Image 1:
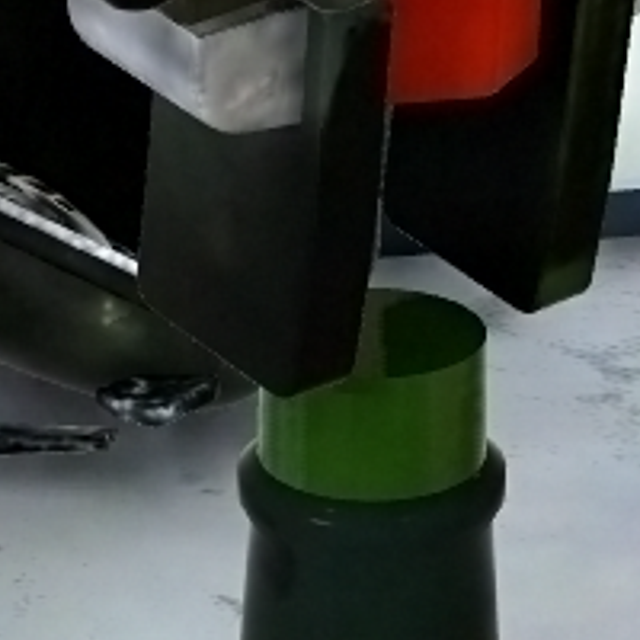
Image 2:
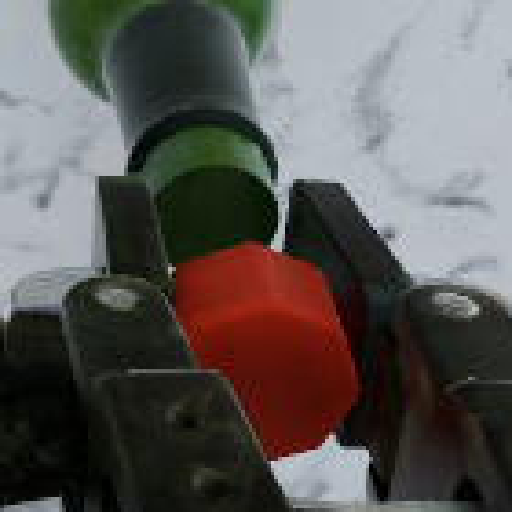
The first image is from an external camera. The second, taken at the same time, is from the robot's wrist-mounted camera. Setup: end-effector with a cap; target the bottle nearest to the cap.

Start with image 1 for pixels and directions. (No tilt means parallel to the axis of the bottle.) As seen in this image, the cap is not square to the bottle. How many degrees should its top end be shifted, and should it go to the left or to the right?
4 degrees, to the left

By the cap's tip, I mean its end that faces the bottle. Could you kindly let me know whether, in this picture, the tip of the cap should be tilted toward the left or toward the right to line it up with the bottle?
The tip should be tilted toward the right.

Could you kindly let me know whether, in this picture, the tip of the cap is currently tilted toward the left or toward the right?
The tip is tilted toward the left.

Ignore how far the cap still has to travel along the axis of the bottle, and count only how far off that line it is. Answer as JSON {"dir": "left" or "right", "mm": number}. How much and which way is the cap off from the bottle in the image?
{"dir": "right", "mm": 1.7}

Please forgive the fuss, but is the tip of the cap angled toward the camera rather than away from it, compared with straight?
No

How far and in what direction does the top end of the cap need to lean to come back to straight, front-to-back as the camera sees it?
4° away from the camera

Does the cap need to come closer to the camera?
No.

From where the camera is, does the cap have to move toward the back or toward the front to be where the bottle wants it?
back
